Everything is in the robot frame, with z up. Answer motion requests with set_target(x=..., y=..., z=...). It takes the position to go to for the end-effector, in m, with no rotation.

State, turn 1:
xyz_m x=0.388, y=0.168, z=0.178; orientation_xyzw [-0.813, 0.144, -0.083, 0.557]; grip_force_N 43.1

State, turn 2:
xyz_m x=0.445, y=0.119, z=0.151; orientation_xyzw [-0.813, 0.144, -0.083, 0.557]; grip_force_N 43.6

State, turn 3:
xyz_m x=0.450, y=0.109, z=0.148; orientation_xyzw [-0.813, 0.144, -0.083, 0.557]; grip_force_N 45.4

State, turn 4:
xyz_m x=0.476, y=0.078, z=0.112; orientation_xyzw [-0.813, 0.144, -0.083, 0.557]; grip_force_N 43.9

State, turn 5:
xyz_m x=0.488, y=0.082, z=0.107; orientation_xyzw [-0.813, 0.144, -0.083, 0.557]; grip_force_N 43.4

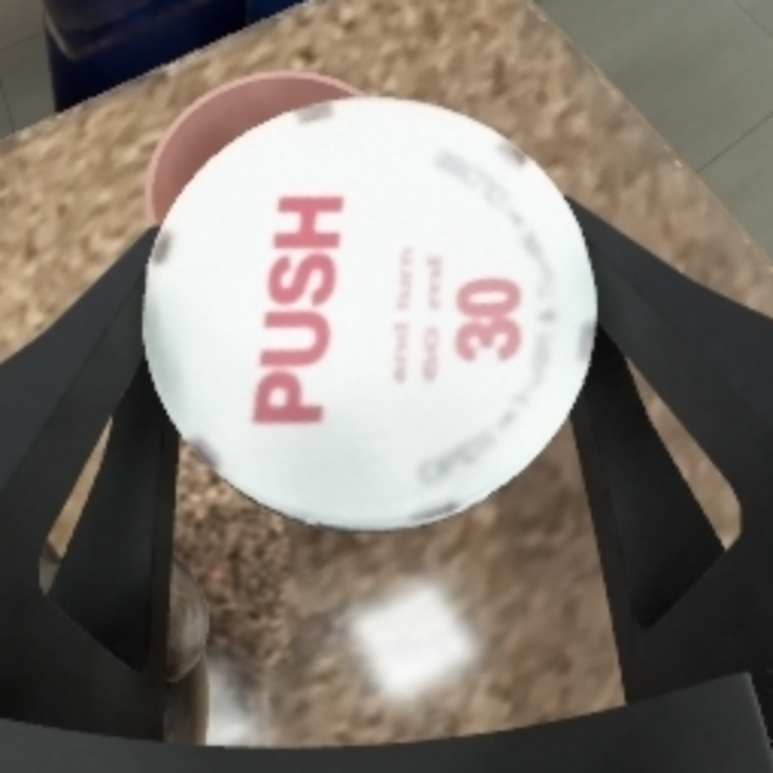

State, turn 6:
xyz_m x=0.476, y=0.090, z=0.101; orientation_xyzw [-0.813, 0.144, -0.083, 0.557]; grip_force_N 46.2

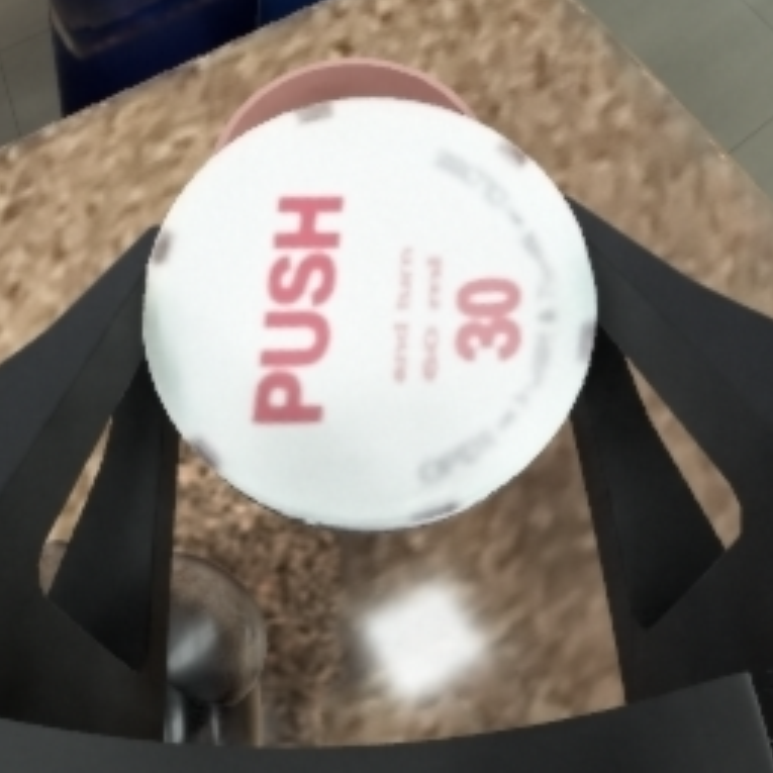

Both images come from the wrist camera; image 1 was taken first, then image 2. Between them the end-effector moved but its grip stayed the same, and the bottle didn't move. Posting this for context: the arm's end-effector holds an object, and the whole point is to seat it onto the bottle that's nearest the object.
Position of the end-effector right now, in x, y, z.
x=0.476, y=0.090, z=0.101
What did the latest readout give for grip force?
46.2 N
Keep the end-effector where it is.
set_target(x=0.476, y=0.090, z=0.101)
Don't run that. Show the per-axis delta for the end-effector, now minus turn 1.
x=0.088, y=-0.078, z=-0.077
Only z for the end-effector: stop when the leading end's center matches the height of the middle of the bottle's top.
set_target(x=0.476, y=0.090, z=0.089)
